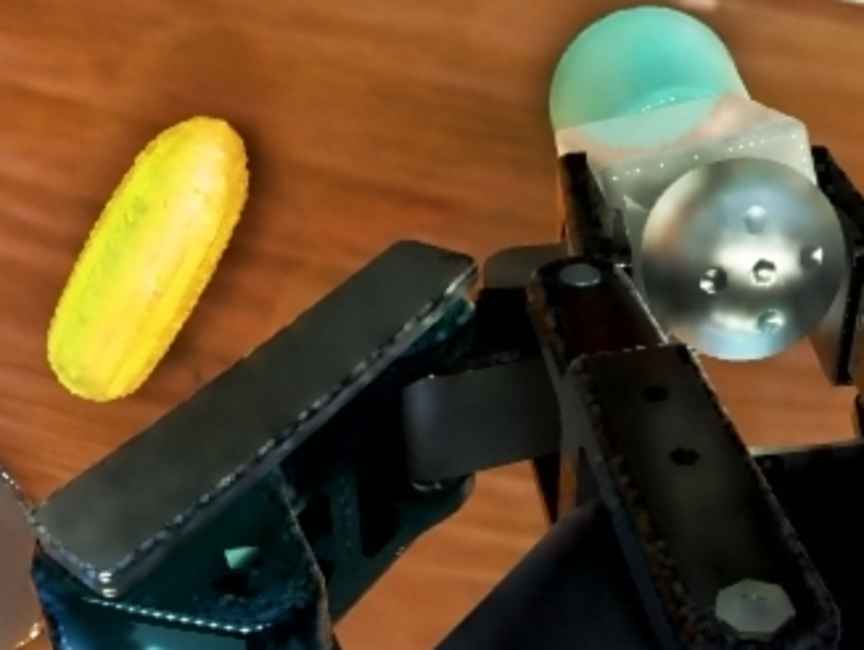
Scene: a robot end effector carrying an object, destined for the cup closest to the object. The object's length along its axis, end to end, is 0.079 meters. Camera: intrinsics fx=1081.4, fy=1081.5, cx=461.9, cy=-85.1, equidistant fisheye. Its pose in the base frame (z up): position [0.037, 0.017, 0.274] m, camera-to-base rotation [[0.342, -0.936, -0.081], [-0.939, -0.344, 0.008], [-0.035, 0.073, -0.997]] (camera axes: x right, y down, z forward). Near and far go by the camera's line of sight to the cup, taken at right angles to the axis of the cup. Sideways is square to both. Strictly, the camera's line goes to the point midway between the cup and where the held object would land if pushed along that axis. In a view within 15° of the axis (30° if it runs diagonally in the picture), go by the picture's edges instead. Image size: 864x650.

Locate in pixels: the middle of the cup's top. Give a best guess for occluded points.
(688, 180)
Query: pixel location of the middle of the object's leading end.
(663, 200)
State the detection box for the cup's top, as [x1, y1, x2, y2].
[595, 90, 777, 266]
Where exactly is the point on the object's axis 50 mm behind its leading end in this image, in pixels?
(715, 238)
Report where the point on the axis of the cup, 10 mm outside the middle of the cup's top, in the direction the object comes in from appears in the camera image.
(696, 196)
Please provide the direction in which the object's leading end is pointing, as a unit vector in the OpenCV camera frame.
[0.03, 0.15, 0.99]
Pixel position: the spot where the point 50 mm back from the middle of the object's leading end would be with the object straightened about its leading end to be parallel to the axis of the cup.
(712, 313)
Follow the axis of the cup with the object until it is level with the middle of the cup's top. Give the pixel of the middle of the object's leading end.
(651, 174)
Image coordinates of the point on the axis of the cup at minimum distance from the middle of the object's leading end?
(701, 205)
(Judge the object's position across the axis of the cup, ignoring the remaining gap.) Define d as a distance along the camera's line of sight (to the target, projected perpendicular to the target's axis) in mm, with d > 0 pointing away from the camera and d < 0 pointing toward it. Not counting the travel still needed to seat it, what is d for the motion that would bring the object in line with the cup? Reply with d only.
4.5
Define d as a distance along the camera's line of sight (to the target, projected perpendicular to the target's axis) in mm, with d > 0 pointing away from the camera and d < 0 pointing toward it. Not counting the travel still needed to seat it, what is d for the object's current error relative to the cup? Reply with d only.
-4.5
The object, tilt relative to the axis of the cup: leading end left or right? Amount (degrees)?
left, 6°
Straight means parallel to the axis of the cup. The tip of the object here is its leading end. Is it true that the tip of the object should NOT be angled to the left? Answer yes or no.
yes
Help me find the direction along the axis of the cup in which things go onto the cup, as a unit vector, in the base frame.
[0.00, 0.00, -1.00]
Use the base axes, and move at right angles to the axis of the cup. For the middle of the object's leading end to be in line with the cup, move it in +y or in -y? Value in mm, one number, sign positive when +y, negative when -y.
-7.4
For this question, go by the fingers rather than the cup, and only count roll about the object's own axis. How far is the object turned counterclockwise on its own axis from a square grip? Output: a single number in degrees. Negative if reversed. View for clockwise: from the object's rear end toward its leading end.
+11
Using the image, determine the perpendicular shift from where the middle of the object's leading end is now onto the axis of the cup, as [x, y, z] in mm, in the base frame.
[1.3, -7.4, 0.0]
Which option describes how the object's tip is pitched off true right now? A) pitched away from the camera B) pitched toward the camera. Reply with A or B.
A
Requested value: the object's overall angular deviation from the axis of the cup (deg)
13°
